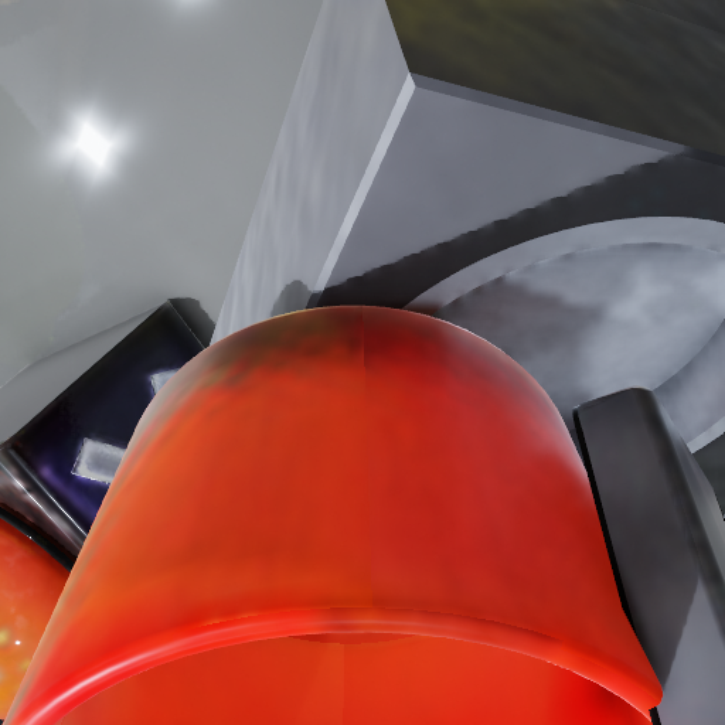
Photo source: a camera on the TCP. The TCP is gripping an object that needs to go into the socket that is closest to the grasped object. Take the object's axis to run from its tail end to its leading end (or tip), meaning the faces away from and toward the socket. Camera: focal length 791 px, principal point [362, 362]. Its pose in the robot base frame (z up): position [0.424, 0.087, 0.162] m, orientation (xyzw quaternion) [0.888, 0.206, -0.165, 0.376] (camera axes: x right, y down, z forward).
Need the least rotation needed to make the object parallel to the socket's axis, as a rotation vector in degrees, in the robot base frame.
[14, 12, -10]
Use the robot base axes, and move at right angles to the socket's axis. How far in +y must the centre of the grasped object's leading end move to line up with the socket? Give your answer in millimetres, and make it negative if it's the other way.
8
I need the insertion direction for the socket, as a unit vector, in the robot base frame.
[-0.59, 0.00, -0.80]
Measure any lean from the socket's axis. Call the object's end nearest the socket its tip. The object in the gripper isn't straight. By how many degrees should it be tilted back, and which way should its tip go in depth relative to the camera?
21.0°, tip toward the camera
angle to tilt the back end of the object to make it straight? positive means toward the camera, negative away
-21.0°
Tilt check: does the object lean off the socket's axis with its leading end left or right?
Right
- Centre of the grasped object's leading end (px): [350, 489]
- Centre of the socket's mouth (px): [563, 399]
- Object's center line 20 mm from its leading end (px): [351, 620]
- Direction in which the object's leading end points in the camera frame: [-0.02, -0.53, 0.85]
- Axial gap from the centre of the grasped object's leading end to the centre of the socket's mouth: 9 mm
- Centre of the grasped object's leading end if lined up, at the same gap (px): [585, 456]
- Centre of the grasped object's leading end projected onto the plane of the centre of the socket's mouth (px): [341, 429]
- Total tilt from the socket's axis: 21.1°
